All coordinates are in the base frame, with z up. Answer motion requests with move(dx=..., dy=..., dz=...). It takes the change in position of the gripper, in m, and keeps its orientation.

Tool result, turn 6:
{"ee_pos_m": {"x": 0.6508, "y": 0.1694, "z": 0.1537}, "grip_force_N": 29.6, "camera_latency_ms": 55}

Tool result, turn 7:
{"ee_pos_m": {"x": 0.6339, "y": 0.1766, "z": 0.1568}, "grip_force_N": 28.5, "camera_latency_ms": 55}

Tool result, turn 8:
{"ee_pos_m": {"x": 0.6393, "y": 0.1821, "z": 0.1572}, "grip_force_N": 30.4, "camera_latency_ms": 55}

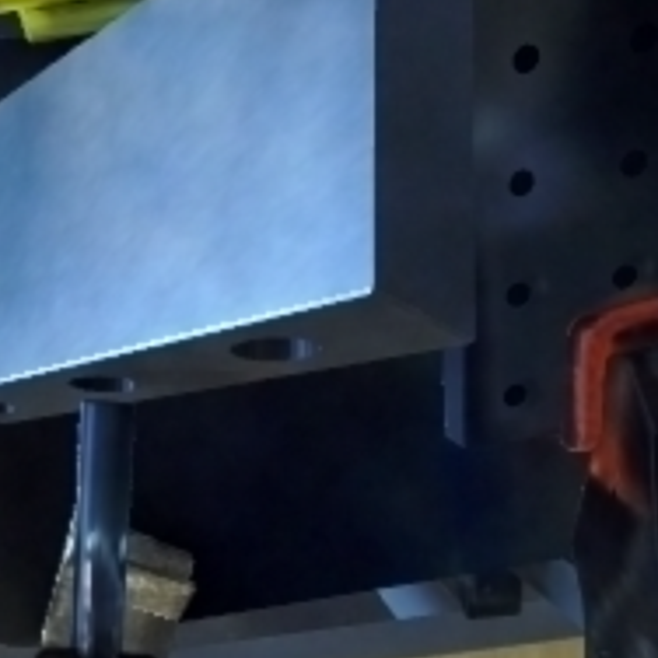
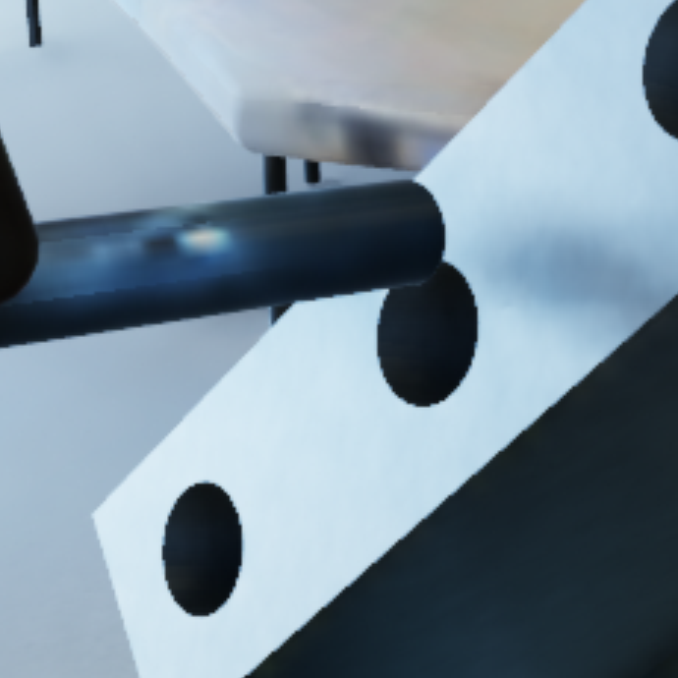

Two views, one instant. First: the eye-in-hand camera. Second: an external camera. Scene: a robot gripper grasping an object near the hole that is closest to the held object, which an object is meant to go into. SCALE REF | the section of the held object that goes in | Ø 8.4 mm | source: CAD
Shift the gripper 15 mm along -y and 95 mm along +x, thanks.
move(dx=0.0950, dy=-0.0150, dz=0.0000)
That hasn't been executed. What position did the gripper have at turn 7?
{"x": 0.6339, "y": 0.1766, "z": 0.1568}
